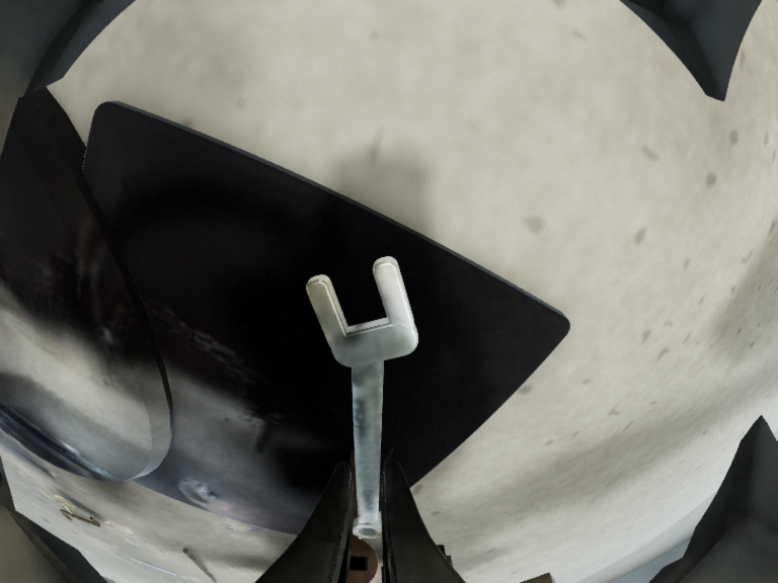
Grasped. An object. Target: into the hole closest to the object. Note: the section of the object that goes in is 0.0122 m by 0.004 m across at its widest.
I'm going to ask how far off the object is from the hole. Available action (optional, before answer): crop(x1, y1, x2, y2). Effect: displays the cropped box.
crop(300, 443, 440, 583)
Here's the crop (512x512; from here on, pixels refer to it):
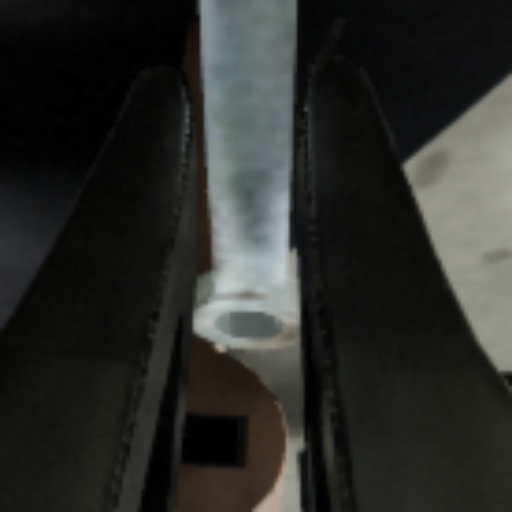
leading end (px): (251, 333)
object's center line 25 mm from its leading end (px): (249, 221)
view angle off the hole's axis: 15.3°
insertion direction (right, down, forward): [-0.05, 0.87, 0.50]
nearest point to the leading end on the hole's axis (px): (167, 411)
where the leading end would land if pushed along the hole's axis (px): (251, 365)

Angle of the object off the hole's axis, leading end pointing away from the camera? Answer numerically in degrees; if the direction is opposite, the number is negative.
-6.1

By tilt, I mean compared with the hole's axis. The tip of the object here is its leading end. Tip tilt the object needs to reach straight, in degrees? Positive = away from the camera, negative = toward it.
+6.1°

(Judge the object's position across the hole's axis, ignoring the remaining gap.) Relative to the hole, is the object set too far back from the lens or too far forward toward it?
Too far back from the lens, 9 mm.

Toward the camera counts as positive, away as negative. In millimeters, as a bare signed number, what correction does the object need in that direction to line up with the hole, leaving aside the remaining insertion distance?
9
